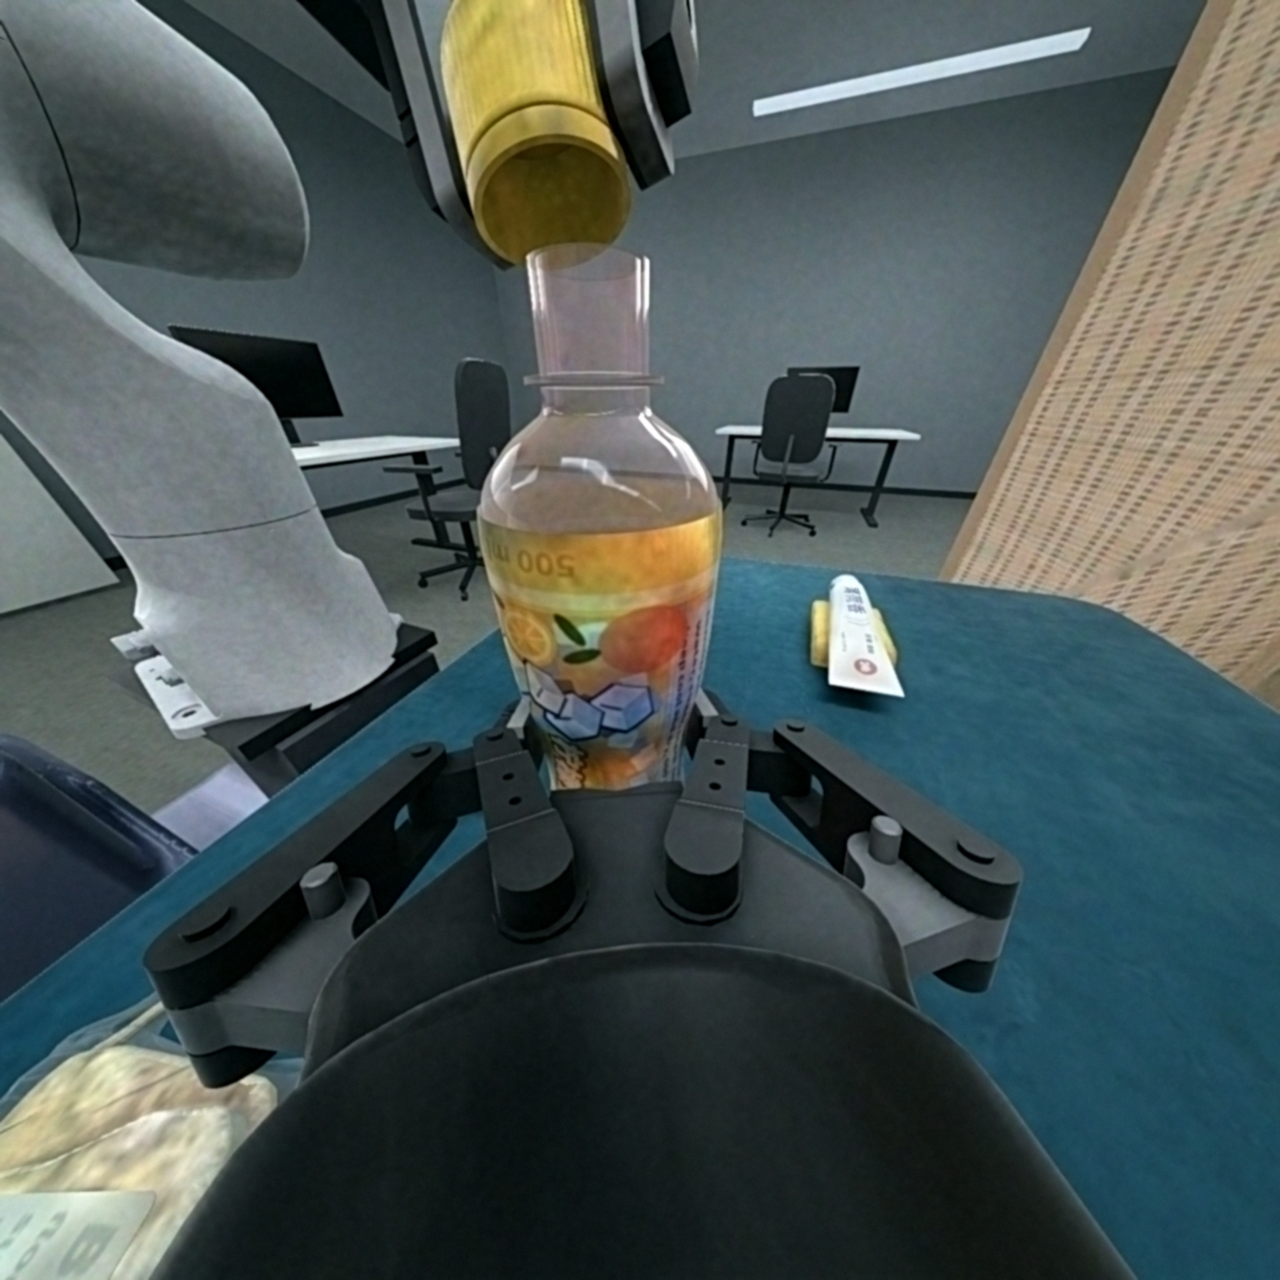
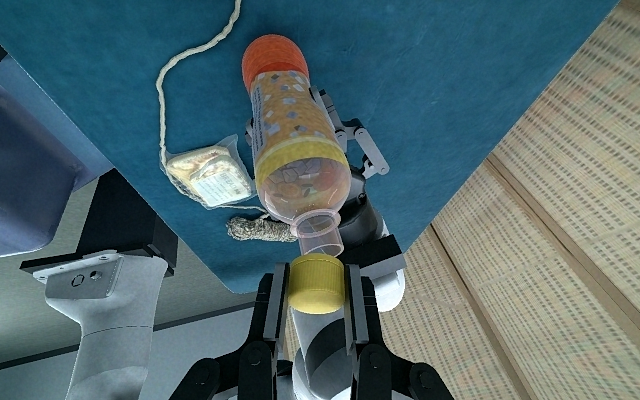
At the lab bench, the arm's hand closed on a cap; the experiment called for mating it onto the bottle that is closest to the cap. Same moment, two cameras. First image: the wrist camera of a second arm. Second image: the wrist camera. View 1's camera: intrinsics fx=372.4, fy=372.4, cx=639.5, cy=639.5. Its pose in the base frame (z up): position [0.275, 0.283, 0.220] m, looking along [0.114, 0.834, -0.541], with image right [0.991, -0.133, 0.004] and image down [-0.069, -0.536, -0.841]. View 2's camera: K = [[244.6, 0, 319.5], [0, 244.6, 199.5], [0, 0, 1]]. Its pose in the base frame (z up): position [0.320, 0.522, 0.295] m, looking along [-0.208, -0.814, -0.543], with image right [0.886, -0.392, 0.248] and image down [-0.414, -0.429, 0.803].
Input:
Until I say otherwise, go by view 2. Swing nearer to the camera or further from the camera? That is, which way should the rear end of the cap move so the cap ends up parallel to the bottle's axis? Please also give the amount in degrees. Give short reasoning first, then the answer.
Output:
If it were straight, the cap would be seen about 72° from end-on
It's seen about 59° from end-on
Its rear end leans 72 - 59 = 13° nearer to the camera, so its leading end points further from the camera
Answer: Further, 13 deg
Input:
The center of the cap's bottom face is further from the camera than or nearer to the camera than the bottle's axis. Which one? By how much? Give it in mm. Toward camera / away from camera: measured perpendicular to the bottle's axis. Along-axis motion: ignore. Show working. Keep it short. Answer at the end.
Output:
View 2: leading end at (317, 268), bottle at (323, 253)
View 1: leading end at (554, 215), bottle at (588, 263)
Let g be the gap along the axis, d the offset away from view 2's camera, and s the offset to the right in view 2
s ≈ -5.8 mm
In view 2 it looks 6.8 mm out along the axis: 0.94 g + 0.35 d + 0.01 s = 6.8
In view 1 it looks -6.0 mm across the axis (right is positive): -0.29 d + 0.96 s = -6.0
Solving: g = 6.7 mm, d = 1.5 mm
Answer: Further, 1.5 mm
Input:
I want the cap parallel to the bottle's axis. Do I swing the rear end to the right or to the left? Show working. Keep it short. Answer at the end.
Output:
Leading end at (317, 268)
20 mm back along its center line: (316, 302)
If it were straight, that would be at (326, 304)
The difference has a component of 9.1 px to the left
At about 1.92 px/mm, that's 9.1 / 1.92 = 4.7 mm
Its rear end leans asin(4.7 / 20) = 14° that way, so its leading end points to the right
Answer: Right
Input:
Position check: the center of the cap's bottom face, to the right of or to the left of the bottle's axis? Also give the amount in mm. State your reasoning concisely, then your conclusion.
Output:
Leading end at (317, 268), bottle at (323, 253)
Gap along the axis ≈ 6.7 mm
Pushed straight on, it lands at (314, 257)
Its miss has a component of 9.8 px to the left
Scale that way ≈ 1.7 px/mm
Offset = 9.8 / 1.7 = 5.8 mm
Answer: Left, 5.8 mm
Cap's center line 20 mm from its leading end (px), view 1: (527, 76)
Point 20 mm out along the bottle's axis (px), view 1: (580, 108)
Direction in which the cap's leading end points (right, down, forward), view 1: [0.19, 0.94, 0.28]
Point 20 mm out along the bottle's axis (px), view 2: (332, 287)
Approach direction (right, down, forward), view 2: [-0.25, -0.80, 0.54]
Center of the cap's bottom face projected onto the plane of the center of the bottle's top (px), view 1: (558, 262)
